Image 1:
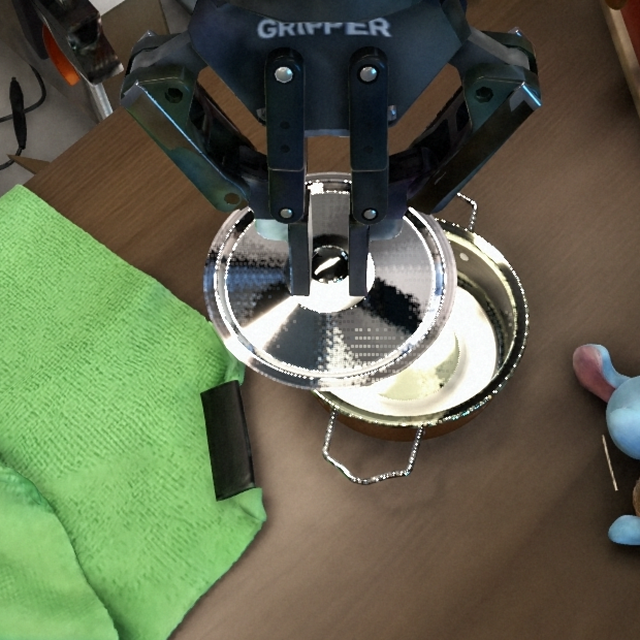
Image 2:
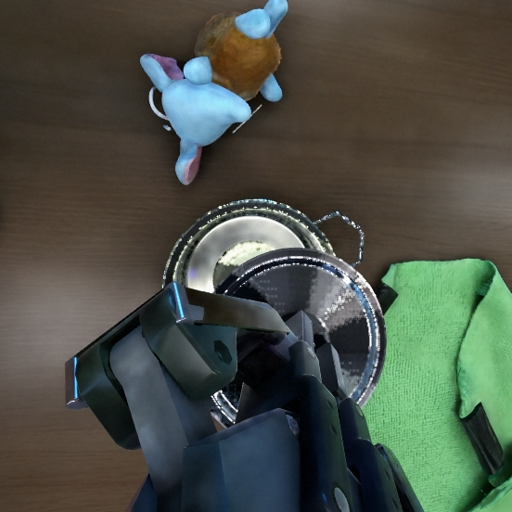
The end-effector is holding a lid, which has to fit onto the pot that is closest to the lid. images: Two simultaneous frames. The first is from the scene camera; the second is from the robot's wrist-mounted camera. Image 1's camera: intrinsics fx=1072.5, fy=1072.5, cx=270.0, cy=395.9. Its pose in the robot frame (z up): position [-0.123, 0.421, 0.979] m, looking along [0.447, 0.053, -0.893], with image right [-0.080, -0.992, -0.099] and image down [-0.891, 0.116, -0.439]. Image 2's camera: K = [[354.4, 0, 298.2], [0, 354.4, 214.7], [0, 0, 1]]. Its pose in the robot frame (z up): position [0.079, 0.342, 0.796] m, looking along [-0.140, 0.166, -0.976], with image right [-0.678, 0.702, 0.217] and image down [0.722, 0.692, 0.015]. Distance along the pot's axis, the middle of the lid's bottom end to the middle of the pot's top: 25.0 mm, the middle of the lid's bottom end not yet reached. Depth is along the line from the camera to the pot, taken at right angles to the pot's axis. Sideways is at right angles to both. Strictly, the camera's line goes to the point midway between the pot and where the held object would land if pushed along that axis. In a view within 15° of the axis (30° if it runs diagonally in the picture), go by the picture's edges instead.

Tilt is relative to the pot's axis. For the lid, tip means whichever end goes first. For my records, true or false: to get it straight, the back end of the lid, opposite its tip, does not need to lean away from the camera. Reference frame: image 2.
False

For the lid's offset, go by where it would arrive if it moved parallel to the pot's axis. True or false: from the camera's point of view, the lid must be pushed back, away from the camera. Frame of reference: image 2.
False

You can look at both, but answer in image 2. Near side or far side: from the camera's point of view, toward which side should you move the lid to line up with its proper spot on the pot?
Near side

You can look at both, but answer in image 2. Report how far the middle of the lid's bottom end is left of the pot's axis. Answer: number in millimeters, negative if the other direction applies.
-4.1

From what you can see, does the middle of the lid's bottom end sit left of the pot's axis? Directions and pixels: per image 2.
No
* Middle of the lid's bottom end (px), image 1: (329, 278)
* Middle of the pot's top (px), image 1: (404, 315)
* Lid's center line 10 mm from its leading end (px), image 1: (329, 265)
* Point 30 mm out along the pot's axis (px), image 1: (405, 275)
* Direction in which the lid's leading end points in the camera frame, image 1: [0.06, 0.41, 0.91]
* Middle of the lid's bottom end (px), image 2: (294, 345)
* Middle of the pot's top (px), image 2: (256, 288)
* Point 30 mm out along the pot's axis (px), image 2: (262, 301)
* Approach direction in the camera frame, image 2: [-0.22, -0.01, 0.98]
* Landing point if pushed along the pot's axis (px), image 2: (285, 329)
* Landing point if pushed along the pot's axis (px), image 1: (332, 311)

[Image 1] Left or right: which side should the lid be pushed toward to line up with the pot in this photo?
right

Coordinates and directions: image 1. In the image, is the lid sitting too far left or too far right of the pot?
Left
